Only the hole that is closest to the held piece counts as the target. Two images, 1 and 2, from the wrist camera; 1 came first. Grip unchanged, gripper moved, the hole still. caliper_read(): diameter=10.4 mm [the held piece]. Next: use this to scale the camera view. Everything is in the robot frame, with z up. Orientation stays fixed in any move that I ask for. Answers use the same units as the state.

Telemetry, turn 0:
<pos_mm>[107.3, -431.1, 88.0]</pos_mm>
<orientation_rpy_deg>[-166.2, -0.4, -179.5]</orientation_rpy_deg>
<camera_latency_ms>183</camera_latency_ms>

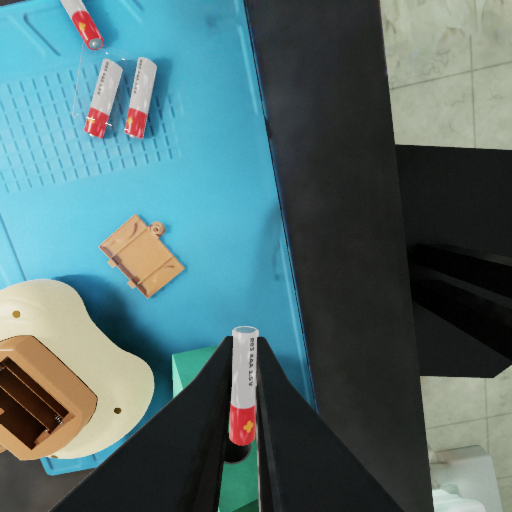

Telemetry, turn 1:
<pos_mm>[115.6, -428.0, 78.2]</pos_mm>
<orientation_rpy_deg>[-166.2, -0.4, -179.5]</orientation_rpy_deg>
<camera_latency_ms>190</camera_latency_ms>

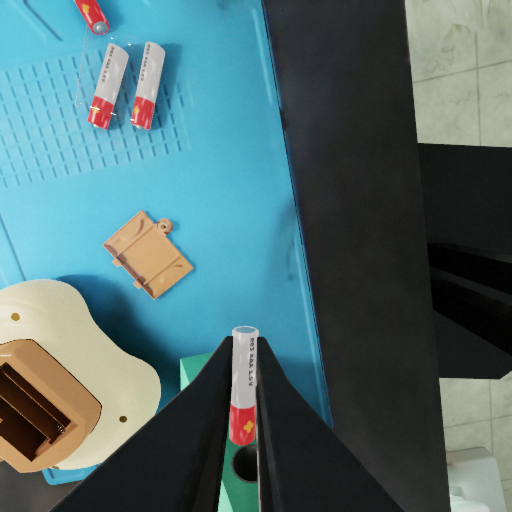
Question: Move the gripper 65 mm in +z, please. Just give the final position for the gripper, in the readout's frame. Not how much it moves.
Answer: [115.6, -428.0, 143.2]
